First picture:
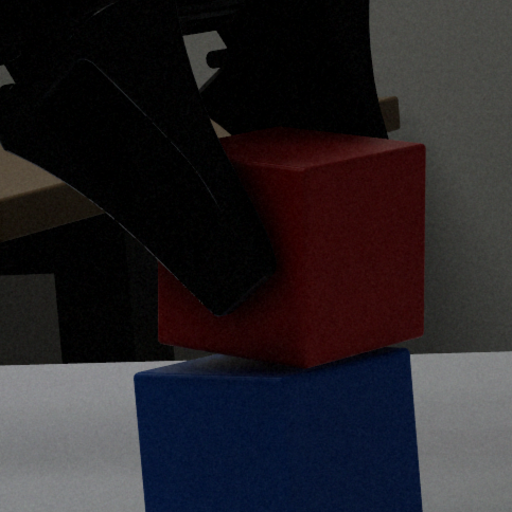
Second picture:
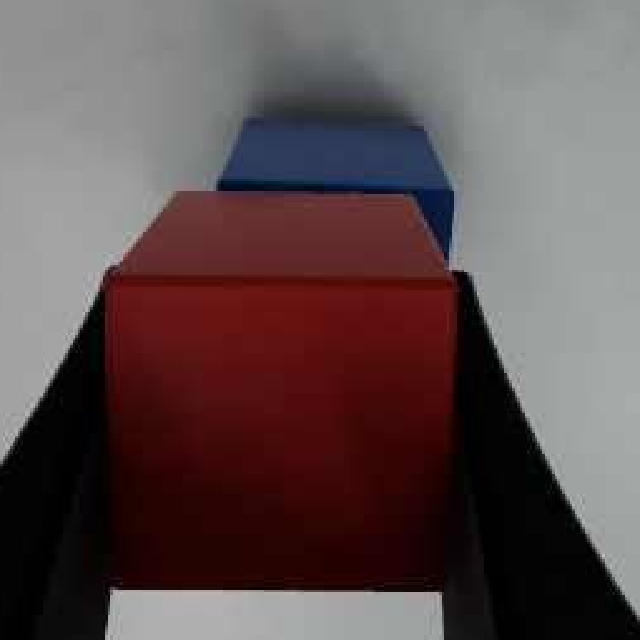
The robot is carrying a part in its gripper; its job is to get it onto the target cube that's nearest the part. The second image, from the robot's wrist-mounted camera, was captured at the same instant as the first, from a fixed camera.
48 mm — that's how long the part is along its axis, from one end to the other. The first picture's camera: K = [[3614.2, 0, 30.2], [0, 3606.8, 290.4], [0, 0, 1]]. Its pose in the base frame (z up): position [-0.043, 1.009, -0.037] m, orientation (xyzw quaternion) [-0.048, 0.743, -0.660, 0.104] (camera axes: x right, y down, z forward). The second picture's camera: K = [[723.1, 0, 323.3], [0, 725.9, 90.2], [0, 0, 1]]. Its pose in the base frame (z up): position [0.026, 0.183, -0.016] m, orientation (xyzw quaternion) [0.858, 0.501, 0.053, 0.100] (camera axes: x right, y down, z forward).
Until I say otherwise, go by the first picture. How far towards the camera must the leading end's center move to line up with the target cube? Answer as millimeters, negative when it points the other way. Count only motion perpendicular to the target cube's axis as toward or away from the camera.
5.7
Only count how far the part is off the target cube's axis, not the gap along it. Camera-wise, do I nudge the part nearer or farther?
nearer
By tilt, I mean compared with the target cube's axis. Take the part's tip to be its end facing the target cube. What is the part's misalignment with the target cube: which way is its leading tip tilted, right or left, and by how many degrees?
Left, 5 degrees
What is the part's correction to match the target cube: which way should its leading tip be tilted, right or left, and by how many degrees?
Right, 5 degrees
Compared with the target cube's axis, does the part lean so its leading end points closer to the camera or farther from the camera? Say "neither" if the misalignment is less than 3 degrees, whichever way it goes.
farther
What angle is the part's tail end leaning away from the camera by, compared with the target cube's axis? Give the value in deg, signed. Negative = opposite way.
-5
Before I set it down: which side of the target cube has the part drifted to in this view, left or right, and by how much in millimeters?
Right, 5.3 millimeters
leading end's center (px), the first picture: (291, 340)
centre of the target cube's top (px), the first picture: (271, 359)
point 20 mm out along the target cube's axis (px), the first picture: (264, 278)
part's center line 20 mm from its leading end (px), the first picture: (291, 260)
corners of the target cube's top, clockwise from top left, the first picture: (129, 372), (260, 342), (412, 346), (282, 378)
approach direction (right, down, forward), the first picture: [0.09, 0.99, 0.11]
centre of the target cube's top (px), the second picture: (330, 296)
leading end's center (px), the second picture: (292, 302)
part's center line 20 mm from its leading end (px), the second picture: (288, 347)
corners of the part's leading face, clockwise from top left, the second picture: (173, 189), (413, 192), (407, 410), (175, 408)
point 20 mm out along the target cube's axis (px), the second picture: (330, 351)
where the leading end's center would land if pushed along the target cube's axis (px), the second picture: (293, 293)
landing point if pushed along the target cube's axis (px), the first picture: (292, 354)
